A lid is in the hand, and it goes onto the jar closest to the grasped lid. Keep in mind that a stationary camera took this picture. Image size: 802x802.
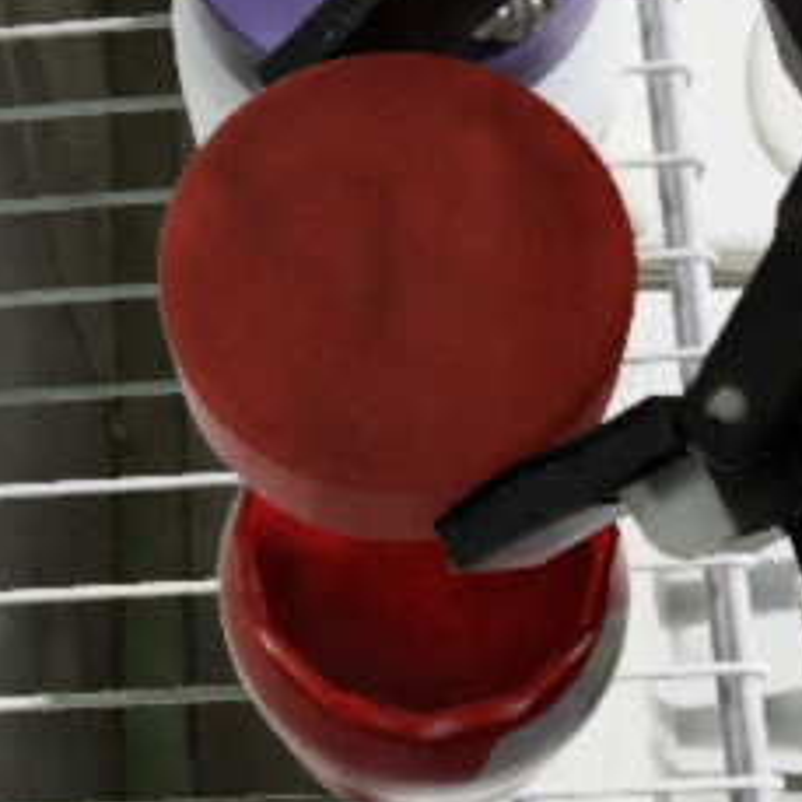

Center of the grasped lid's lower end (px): [395, 327]
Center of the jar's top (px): [424, 530]
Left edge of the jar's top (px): [233, 525]
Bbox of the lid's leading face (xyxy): [176, 128, 622, 543]
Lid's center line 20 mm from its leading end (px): [395, 268]
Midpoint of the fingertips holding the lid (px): [349, 343]
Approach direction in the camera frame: [0.08, 0.29, 0.95]
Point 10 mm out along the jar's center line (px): [425, 512]
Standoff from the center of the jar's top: 20.2 mm
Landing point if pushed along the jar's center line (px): [396, 376]
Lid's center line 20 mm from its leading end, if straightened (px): [395, 268]

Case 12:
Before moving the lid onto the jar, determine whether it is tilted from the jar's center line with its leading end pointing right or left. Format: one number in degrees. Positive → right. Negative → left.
0.1

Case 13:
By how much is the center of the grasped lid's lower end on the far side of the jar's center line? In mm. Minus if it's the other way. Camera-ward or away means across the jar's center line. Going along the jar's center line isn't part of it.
24.5

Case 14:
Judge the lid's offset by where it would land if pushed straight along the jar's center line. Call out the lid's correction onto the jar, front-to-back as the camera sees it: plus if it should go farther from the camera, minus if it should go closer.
-24.5 mm
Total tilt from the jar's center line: 0.4 deg
